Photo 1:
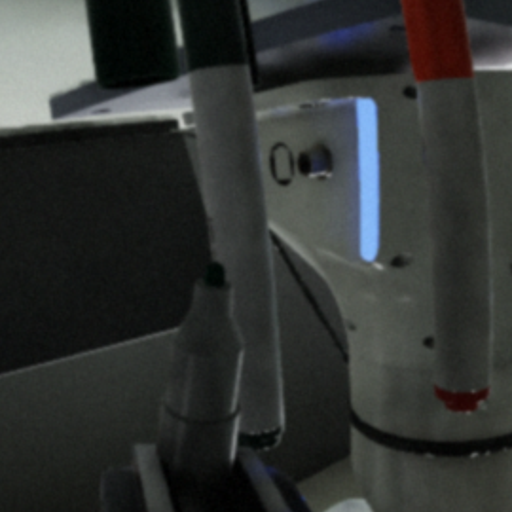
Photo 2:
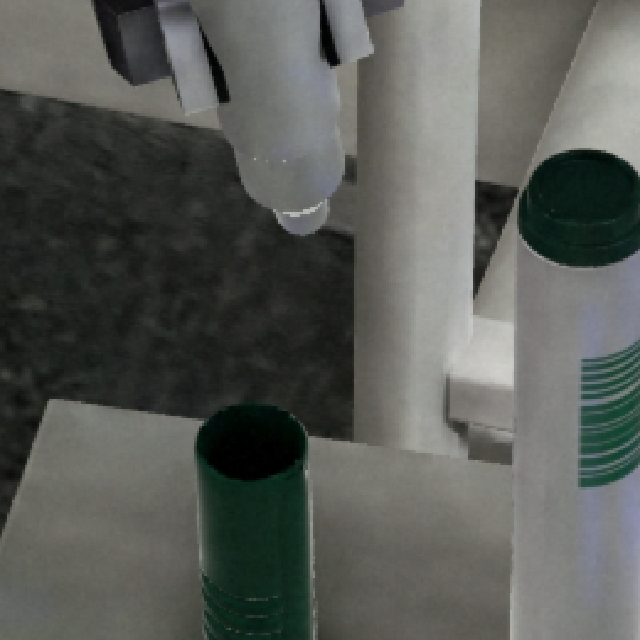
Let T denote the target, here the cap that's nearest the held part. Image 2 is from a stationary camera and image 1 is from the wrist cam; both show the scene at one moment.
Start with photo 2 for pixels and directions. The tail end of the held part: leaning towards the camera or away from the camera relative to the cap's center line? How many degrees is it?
14 deg towards
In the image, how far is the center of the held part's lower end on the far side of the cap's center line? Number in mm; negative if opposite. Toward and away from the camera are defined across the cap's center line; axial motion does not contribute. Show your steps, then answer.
Photo 2: leading end at (306, 229), cap at (251, 442)
Photo 1: leading end at (216, 263), cap at (139, 81)
Let g be the gap along the axis, d the offset away from photo 2's camera, and s the offset to the right in photo 2
s ≈ 7.9 mm
In photo 2 it looks 28.9 mm out along the axis: 0.69 g + 0.72 d = 28.9
In photo 1 it looks 35.0 mm out along the axis: 0.99 g - 0.11 d + 0.04 s = 35.0
Solving: g = 35.7 mm, d = 5.9 mm
=> 5.9
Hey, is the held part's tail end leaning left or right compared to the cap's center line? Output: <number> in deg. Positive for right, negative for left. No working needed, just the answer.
-6
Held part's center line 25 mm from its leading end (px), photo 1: (204, 381)
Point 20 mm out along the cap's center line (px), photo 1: (154, 186)
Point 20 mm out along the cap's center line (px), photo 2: (250, 341)
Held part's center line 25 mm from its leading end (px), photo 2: (285, 130)
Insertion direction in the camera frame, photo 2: [0.01, 0.75, 0.66]
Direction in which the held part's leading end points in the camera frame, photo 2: [0.12, 0.56, 0.82]
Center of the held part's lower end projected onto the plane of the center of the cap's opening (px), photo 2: (307, 411)
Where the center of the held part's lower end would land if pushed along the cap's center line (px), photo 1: (189, 72)
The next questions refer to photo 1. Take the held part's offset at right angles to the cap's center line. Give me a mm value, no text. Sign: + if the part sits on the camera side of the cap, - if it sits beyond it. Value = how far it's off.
2.8
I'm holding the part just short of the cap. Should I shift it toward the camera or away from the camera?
I should shift it away from the camera.
